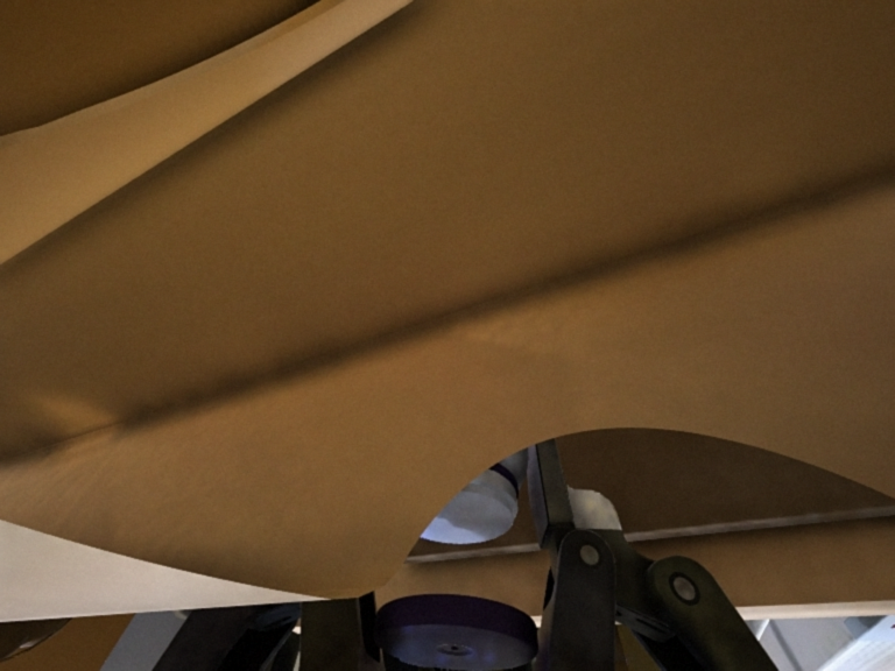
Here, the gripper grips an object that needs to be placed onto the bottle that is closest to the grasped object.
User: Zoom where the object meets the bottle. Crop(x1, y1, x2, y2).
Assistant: crop(300, 381, 590, 671)
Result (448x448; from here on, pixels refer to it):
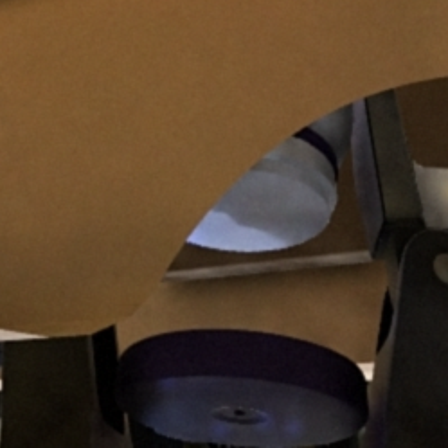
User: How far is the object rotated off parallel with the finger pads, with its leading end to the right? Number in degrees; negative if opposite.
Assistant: 2
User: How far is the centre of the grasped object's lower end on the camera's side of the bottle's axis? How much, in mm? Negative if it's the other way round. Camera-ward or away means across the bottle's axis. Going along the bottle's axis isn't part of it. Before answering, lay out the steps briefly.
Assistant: Leading end at (238, 374), bottle at (238, 215)
Gap along the axis ≈ 22.8 mm
Pushed straight on, it lands at (243, 222)
Its miss has a component of 7.2 px further from the camera
Scale that way ≈ 2.3 px/mm
Offset = 7.2 / 2.3 = 3.1 mm
Answer: -3.1
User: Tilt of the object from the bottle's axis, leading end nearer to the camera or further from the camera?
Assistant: Further
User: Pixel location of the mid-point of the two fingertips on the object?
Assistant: (242, 56)
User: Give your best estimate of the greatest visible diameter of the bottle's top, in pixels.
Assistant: 182 px
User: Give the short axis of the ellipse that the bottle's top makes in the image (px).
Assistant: 83 px
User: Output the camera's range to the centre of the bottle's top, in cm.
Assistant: 11.1 cm
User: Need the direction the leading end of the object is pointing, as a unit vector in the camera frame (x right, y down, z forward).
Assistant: [0.06, -0.56, 0.82]
